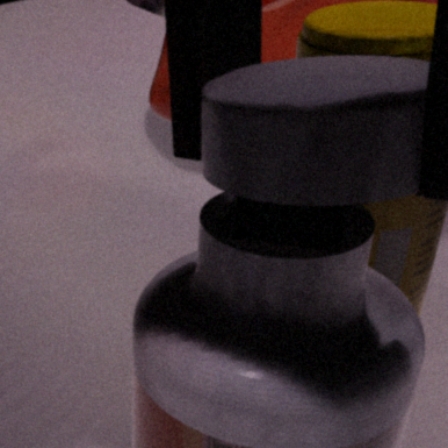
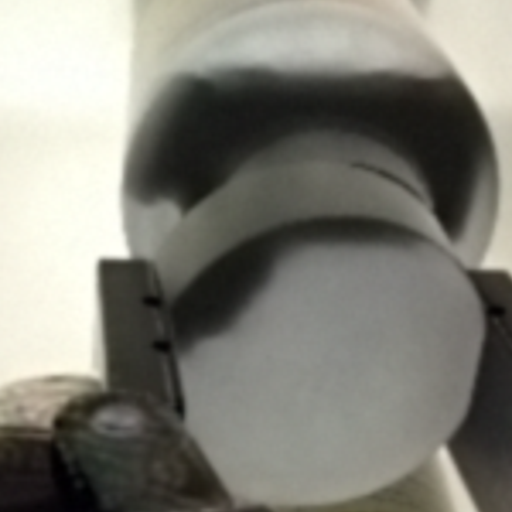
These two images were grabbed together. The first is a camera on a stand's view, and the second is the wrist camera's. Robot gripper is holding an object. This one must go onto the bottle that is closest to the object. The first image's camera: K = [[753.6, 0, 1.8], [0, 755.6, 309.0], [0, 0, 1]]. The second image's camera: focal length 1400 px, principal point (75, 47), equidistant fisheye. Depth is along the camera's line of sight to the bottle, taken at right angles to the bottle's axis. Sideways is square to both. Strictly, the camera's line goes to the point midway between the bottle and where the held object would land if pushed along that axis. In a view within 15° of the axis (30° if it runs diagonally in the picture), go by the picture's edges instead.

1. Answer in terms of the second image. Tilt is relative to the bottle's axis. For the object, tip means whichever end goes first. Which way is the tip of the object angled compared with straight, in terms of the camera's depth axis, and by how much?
Toward the camera, 4°

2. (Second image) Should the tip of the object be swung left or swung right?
It should be swung right.

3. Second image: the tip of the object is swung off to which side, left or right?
left

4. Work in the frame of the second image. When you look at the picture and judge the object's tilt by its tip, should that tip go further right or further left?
The tip should go further right.

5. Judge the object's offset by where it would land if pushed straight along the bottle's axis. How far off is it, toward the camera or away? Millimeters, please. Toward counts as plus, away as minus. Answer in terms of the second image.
+2 mm

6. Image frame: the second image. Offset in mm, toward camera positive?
2 mm

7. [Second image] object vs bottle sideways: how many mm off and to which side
5 mm, left

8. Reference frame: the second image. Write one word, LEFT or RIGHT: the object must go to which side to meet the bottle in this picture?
RIGHT
